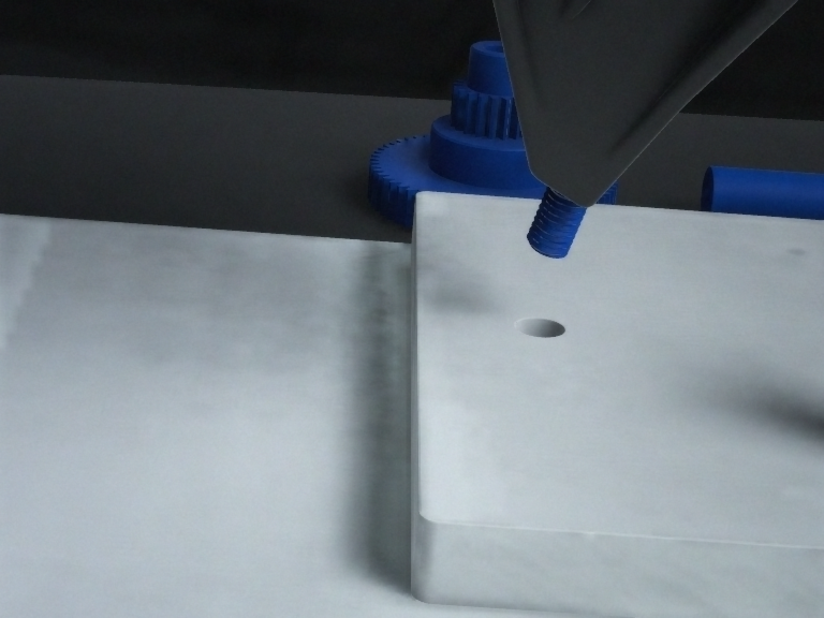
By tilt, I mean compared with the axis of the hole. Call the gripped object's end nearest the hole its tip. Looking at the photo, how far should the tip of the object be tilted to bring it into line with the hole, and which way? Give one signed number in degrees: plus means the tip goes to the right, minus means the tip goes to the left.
14°

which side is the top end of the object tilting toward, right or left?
right

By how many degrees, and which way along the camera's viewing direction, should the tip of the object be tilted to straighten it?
11° toward the camera

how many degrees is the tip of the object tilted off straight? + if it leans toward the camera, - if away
-11°
